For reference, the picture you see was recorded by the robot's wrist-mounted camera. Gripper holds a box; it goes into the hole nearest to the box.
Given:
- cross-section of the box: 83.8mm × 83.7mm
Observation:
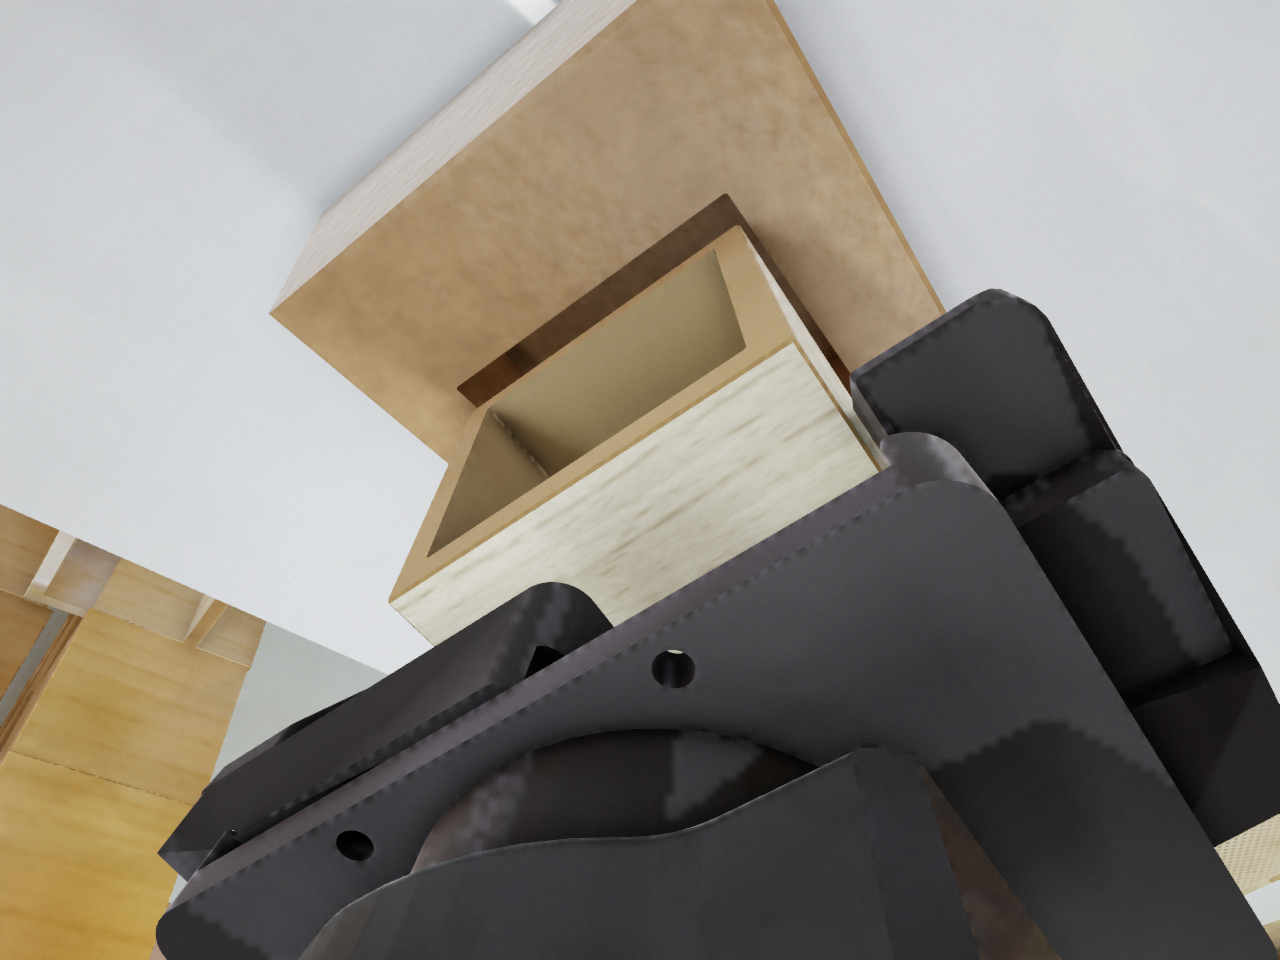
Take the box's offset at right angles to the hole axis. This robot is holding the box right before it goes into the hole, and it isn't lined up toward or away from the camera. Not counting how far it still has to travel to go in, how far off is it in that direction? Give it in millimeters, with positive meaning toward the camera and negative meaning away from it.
-4 mm
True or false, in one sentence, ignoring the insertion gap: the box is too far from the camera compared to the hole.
True, it is too far from the camera.
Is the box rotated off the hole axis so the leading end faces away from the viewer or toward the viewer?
away
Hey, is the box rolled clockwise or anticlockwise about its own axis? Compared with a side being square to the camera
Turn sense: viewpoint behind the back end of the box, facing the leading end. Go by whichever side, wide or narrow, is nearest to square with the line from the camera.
anticlockwise
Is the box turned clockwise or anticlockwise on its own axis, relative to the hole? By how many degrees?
clockwise, 1.0 degrees
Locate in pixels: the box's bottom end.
[690, 445]
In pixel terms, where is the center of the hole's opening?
[678, 406]
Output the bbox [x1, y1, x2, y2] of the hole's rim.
[455, 191, 884, 560]
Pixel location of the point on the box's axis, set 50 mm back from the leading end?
[702, 545]
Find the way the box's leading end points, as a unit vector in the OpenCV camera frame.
[0.00, -0.47, 0.88]
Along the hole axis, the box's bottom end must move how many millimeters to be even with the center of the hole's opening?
13 mm
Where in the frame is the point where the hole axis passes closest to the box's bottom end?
[684, 434]
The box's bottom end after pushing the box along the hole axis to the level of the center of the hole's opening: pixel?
[684, 416]
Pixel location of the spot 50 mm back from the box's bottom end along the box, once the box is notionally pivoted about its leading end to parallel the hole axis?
[718, 580]
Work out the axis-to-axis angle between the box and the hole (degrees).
12.7 degrees
